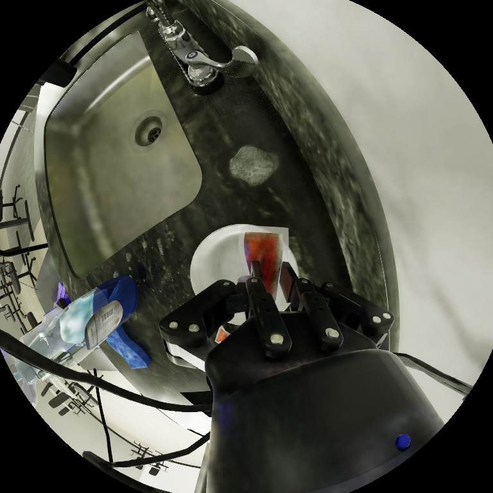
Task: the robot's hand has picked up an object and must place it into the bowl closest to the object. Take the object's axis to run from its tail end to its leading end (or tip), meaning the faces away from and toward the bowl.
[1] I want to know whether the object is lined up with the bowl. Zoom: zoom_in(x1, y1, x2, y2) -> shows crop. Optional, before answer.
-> zoom_in(160, 170, 400, 410)
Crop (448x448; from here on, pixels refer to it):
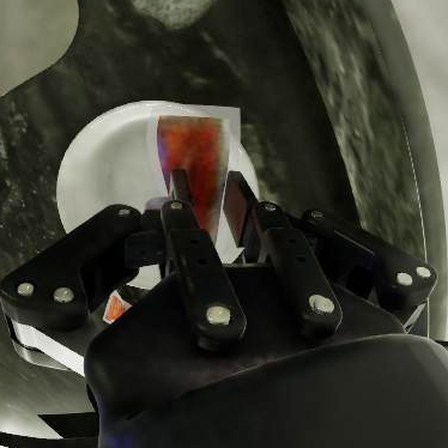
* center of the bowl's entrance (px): [155, 206]
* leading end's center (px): [185, 196]
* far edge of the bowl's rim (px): [142, 285]
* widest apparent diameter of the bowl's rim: 196 px
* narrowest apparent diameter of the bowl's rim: 180 px
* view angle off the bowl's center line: 23°
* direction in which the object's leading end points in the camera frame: [-0.03, -0.12, 0.99]
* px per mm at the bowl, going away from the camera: 1.6
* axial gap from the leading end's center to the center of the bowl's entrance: 14 mm
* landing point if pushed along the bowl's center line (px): [186, 187]
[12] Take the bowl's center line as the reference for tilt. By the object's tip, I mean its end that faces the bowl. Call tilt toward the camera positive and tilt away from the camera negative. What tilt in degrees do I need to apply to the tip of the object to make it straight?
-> +6°
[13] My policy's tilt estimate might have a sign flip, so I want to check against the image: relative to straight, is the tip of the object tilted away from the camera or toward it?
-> The tip is tilted away from the camera.
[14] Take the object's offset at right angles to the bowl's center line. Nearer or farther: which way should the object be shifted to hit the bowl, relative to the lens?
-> Farther
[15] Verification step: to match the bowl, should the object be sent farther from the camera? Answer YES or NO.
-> YES
